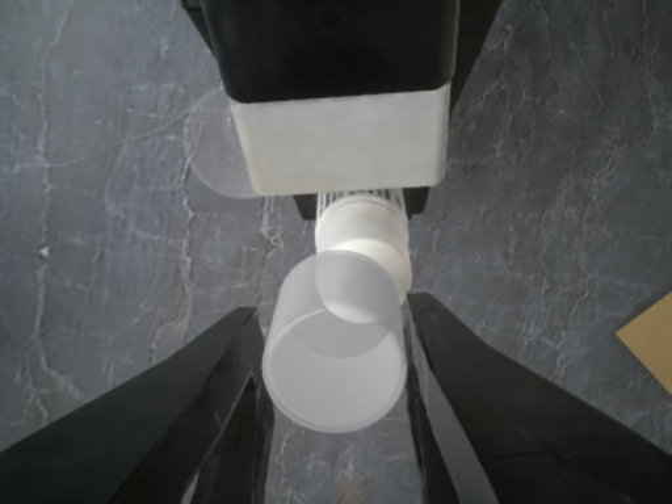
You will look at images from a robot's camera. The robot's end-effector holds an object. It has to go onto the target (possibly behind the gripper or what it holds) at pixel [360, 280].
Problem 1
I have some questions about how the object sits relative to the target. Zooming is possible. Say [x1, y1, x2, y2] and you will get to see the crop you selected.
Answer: [200, 200, 450, 450]
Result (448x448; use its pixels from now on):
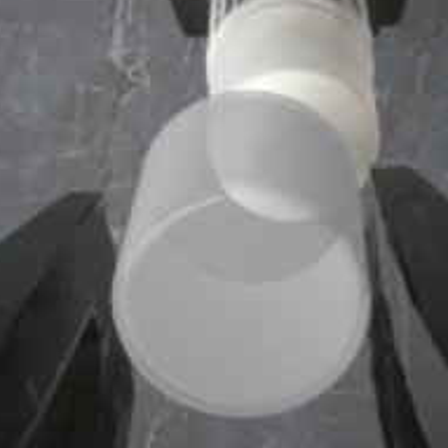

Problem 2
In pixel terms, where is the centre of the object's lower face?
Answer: (249, 191)

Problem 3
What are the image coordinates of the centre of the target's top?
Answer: (287, 143)

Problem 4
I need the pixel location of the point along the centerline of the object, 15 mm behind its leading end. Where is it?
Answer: (244, 250)

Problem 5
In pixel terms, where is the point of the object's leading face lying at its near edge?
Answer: (253, 89)

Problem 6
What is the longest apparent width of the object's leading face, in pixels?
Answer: 217 px

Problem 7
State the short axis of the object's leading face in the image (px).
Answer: 197 px

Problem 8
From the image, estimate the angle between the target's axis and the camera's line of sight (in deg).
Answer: 23°

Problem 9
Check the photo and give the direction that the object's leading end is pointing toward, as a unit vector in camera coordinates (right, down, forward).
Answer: [0.03, -0.34, 0.94]

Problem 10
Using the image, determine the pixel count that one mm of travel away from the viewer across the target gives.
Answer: 7.1

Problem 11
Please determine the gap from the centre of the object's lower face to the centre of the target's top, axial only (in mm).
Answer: 18 mm

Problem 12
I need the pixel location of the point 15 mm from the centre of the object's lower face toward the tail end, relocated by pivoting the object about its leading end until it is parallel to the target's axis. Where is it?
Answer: (244, 251)

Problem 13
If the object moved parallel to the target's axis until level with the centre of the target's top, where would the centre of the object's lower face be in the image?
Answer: (253, 134)

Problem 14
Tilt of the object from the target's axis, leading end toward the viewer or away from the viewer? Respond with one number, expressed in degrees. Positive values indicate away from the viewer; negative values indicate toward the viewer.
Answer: 0

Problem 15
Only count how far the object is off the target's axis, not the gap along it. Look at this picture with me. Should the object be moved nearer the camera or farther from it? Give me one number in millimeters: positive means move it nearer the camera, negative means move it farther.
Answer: -1 mm

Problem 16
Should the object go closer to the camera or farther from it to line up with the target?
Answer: Farther
